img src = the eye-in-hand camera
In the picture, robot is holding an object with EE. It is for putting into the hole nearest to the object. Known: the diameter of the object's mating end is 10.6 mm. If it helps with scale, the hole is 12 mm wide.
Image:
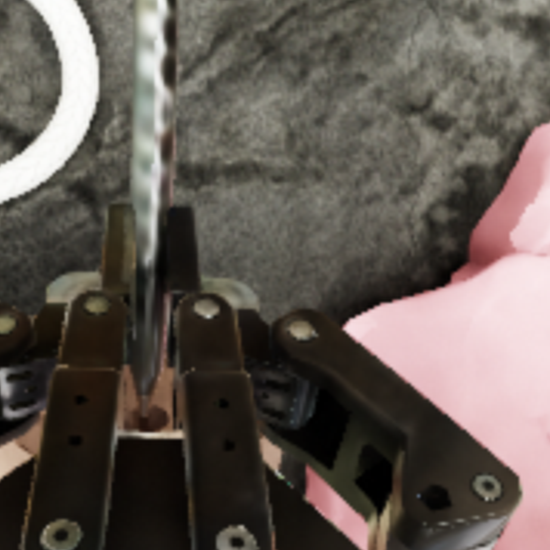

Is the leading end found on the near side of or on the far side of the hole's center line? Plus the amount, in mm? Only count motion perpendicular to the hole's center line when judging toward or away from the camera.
1.9 mm to the near side
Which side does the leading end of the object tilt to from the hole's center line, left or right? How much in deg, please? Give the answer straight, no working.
1° left
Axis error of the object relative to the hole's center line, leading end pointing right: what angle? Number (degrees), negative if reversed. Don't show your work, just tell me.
-1
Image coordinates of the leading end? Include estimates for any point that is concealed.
(143, 414)
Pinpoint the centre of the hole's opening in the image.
(148, 418)
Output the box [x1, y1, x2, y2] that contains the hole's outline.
[128, 404, 169, 432]
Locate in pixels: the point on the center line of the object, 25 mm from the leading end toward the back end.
(146, 345)
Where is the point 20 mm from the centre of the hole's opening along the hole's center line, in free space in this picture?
(150, 364)
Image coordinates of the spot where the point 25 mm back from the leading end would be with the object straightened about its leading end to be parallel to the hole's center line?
(144, 345)
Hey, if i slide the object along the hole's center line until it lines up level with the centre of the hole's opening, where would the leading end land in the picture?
(143, 422)
